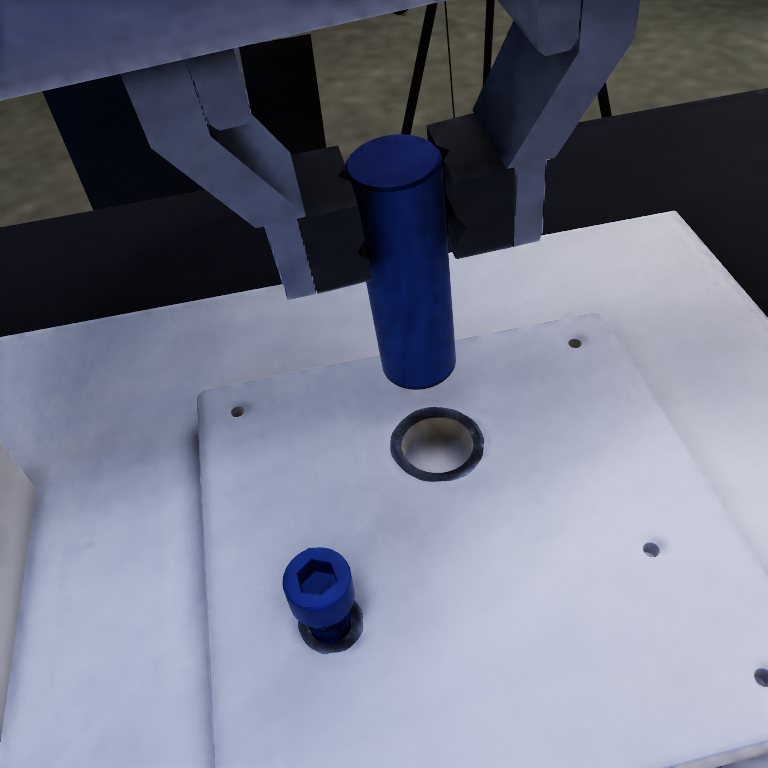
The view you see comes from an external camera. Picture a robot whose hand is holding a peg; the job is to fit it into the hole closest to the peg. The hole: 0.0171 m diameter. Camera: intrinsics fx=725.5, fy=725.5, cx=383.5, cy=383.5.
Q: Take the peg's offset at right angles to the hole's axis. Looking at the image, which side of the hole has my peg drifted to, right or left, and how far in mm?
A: Left, 3 mm
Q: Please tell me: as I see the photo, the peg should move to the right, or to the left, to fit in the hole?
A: To the right
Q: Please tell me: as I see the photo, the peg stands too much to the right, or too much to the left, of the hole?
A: Too much to the left
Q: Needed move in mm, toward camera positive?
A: 1 mm
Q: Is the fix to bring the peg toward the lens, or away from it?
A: Toward the lens, 1 mm.
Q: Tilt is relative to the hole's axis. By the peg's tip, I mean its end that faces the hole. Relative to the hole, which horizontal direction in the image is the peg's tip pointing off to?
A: Right
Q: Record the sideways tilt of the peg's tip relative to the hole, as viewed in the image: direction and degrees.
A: Right, 3°
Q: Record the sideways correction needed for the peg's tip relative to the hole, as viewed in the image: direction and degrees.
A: Left, 3°
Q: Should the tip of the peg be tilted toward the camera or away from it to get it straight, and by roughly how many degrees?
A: Toward the camera, 3°
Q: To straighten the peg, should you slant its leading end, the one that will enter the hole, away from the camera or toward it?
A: toward
